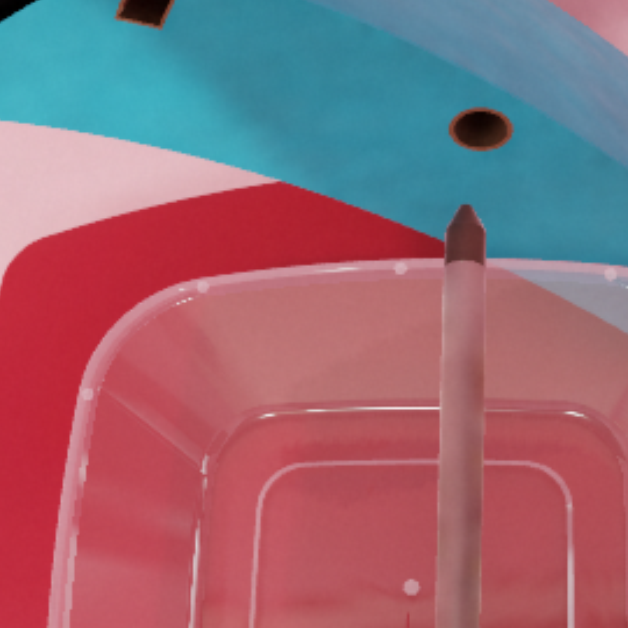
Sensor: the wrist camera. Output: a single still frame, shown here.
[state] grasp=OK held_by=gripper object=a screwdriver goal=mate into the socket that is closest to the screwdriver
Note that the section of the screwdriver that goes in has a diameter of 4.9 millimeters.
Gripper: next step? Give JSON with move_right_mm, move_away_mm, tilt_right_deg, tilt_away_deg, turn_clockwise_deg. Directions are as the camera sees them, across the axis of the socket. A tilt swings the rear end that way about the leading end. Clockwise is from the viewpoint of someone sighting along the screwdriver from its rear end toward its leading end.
{"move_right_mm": 1.9, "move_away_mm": 6.6, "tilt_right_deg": 0, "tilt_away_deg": -10, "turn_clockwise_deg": 0}
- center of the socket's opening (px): (480,129)
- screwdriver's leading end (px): (465,205)
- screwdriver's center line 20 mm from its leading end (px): (463,352)
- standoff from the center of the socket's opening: 23 mm
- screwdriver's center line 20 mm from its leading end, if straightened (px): (464,338)
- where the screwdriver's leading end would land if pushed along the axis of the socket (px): (466,96)
